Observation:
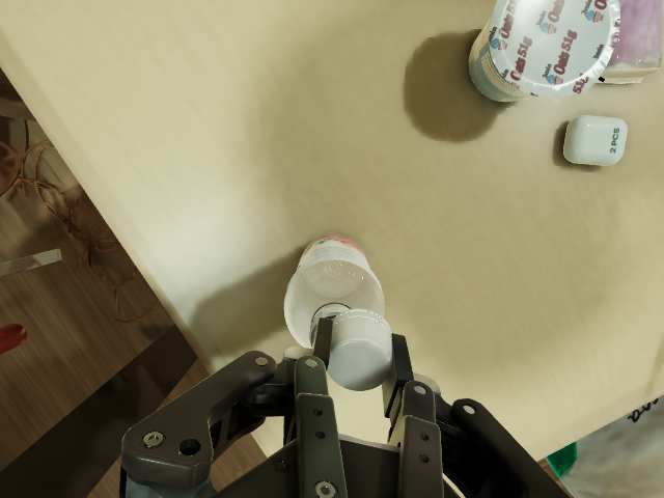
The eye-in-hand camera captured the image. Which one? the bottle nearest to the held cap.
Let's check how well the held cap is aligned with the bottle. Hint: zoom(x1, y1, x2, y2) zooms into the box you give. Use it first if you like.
zoom(280, 230, 450, 400)
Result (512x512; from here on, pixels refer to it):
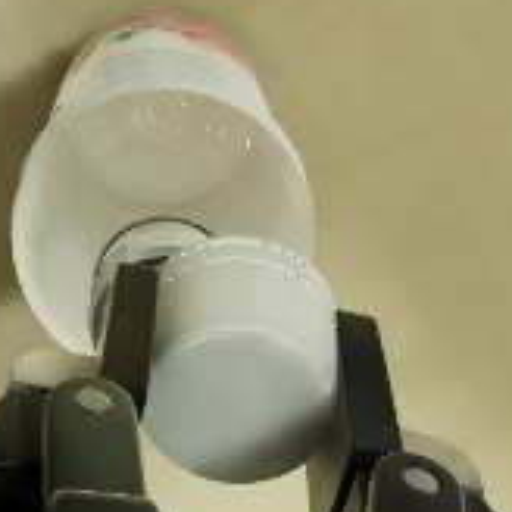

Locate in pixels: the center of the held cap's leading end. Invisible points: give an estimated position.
(238, 317)

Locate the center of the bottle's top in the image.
(165, 326)

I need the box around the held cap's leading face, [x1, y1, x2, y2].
[141, 234, 336, 395]

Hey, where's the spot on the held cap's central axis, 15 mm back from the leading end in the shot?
(236, 375)

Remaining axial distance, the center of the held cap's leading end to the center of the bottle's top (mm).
4.9 mm

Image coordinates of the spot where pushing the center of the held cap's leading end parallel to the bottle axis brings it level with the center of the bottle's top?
(236, 307)

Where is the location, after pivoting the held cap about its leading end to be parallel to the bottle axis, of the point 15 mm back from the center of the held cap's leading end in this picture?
(244, 352)

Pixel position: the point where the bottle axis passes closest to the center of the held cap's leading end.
(165, 337)

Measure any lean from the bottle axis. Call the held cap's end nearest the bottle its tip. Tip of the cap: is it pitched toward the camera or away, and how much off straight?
Toward, 15°

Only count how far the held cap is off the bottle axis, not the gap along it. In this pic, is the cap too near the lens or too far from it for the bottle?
Too near
